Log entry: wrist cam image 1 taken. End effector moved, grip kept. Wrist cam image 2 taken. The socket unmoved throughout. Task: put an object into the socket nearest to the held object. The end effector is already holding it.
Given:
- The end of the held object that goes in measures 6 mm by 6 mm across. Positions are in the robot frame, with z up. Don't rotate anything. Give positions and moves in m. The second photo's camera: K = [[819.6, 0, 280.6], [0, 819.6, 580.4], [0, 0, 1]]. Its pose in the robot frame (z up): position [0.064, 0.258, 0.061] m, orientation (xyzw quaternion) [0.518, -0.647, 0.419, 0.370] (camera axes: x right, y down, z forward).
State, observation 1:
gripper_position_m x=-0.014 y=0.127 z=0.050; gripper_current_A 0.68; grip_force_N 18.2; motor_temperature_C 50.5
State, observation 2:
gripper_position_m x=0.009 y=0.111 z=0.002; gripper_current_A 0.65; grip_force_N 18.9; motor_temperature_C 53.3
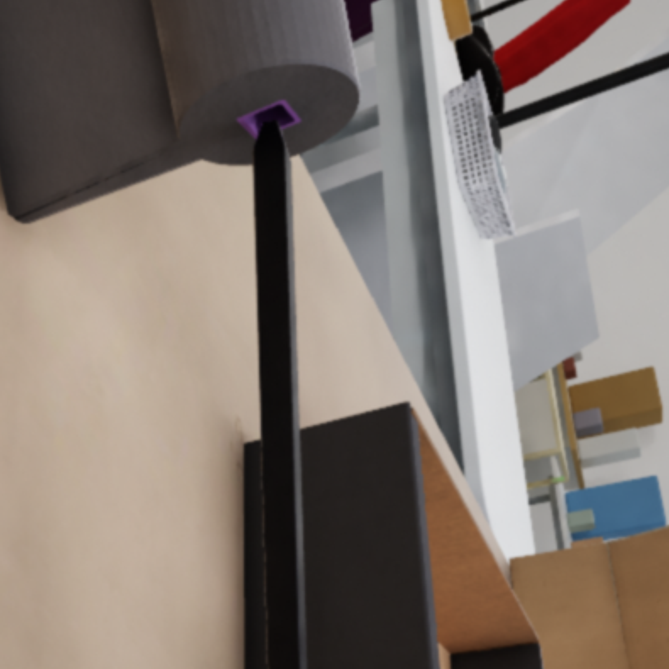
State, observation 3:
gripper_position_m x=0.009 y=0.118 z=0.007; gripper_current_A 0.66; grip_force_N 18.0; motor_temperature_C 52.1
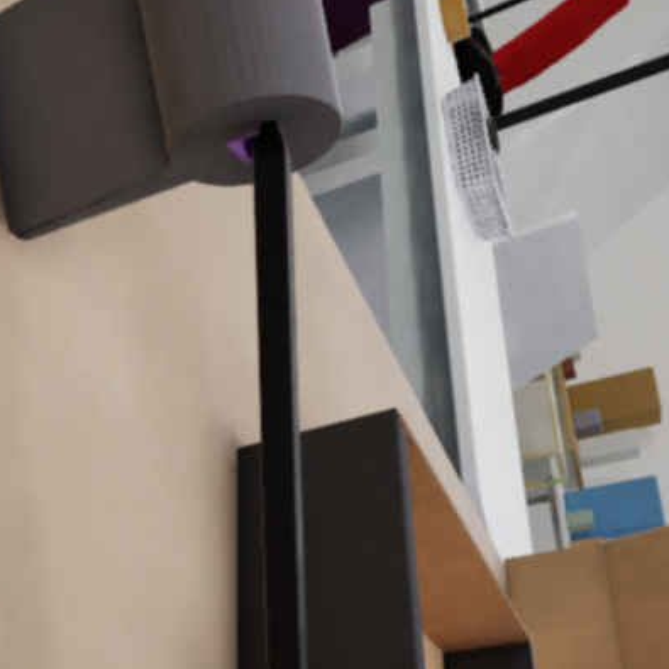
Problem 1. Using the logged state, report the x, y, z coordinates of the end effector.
x=0.009 y=0.118 z=0.007
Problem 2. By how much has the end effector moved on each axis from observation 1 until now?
x=0.023 y=-0.009 z=-0.043
